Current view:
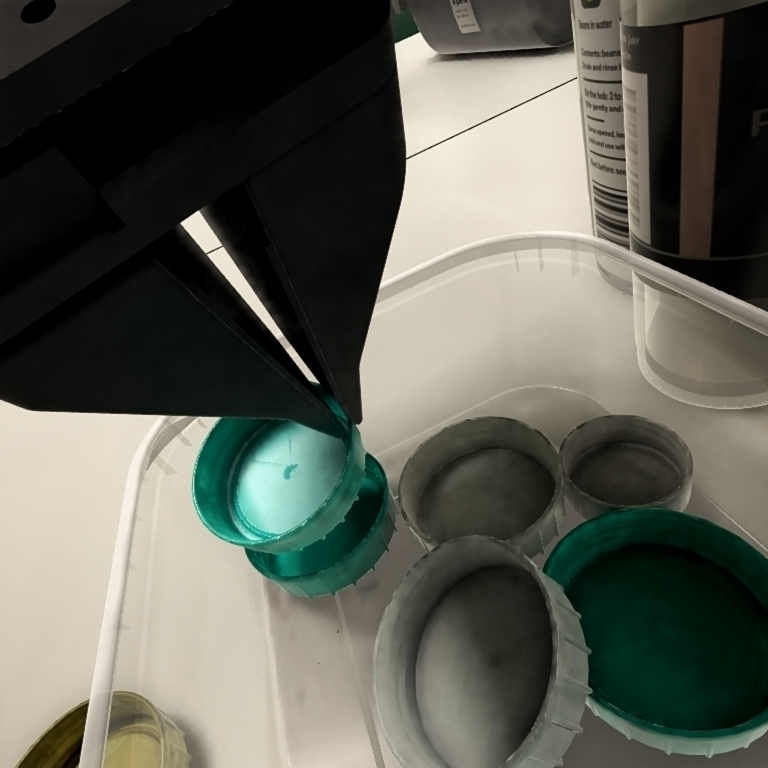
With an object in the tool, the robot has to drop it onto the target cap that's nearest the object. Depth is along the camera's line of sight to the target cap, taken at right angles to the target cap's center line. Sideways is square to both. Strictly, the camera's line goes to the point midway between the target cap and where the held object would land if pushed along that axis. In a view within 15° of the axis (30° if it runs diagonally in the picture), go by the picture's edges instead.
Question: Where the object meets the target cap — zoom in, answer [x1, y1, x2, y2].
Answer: [100, 230, 440, 570]
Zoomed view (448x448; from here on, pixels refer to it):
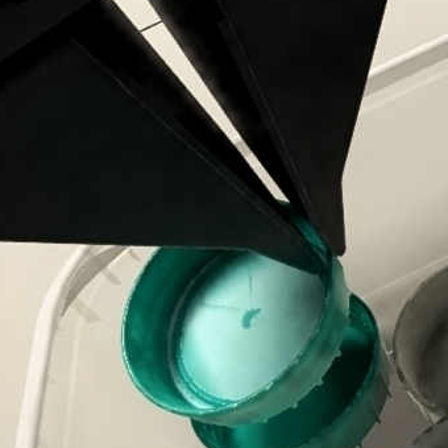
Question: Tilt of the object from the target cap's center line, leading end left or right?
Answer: right
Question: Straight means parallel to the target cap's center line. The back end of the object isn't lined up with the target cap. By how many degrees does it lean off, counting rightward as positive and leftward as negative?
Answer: -9°
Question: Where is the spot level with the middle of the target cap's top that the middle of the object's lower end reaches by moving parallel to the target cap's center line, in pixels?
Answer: (281, 362)
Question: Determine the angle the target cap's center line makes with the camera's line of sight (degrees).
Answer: 46°
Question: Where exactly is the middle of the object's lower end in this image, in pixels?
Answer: (254, 322)
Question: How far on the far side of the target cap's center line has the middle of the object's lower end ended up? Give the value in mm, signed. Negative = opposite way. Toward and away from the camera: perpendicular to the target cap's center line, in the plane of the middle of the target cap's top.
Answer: 0
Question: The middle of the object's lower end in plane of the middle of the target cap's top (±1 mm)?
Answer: no
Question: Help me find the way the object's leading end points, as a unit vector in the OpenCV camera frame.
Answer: [0.30, 0.52, 0.80]
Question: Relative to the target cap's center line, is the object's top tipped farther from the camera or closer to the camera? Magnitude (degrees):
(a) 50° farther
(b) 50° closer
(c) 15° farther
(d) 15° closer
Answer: d
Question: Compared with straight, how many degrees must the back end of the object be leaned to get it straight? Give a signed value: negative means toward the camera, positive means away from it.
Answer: +15°
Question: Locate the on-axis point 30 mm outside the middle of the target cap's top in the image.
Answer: (211, 259)
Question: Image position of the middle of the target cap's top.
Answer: (282, 362)
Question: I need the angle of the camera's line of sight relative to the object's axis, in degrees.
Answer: 36°
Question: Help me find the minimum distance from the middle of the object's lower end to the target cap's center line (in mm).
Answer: 0 mm
